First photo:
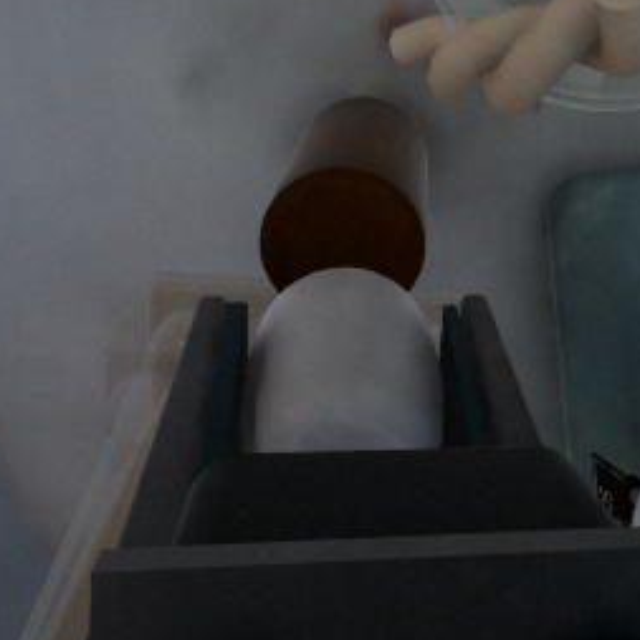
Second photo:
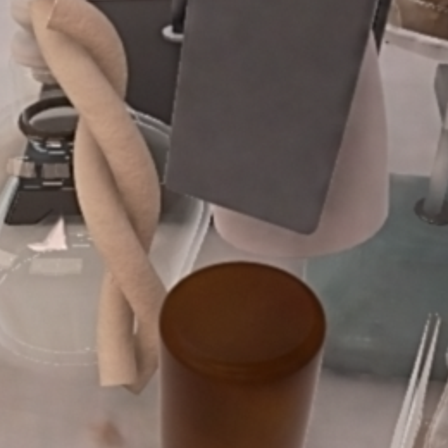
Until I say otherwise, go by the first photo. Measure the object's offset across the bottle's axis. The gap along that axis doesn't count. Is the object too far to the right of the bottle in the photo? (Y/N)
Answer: Y
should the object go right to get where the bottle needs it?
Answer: no
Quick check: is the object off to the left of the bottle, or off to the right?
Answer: It's off to the right.
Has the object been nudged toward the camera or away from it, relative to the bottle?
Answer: Away from it
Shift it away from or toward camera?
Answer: Toward
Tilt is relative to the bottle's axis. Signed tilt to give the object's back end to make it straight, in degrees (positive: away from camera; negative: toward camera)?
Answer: +10°
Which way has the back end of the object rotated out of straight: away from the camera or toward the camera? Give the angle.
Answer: Toward the camera, 10°
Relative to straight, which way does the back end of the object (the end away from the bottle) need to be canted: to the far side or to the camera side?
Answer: Far side
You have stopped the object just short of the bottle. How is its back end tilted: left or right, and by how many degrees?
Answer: Right, 3°
